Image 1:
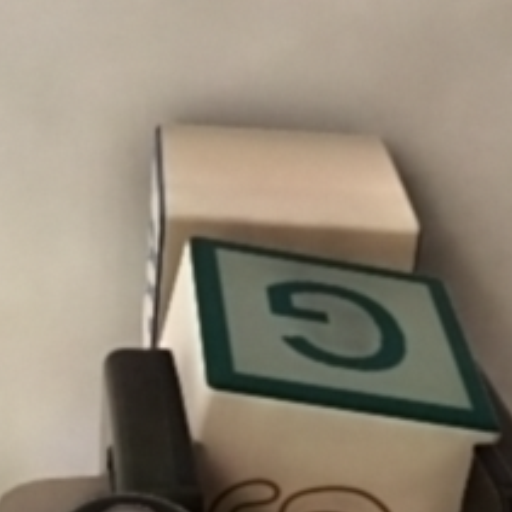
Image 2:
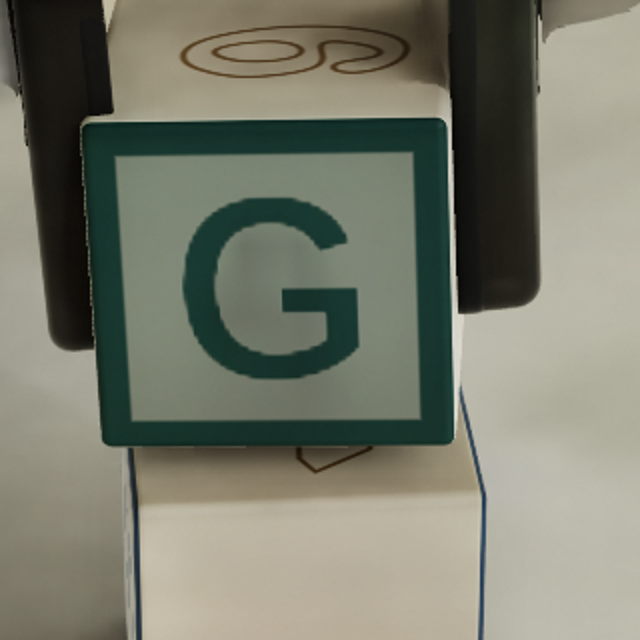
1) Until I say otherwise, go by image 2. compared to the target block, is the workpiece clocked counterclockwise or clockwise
clockwise
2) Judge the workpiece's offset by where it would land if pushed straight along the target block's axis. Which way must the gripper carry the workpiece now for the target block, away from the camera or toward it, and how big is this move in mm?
Toward the camera, 2 mm.
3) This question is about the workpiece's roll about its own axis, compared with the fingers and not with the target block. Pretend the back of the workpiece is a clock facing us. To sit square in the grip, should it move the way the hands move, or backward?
It should move backward, 8°.
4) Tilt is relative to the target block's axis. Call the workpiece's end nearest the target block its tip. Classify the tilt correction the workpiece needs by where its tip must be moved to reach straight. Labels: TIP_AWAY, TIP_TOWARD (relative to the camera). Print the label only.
TIP_AWAY
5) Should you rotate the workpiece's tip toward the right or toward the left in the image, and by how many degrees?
Toward the left, 2°
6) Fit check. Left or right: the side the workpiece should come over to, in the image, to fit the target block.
Right
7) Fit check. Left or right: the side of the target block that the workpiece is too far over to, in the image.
Left
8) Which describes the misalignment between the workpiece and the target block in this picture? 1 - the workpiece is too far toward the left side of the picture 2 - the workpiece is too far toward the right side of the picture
1
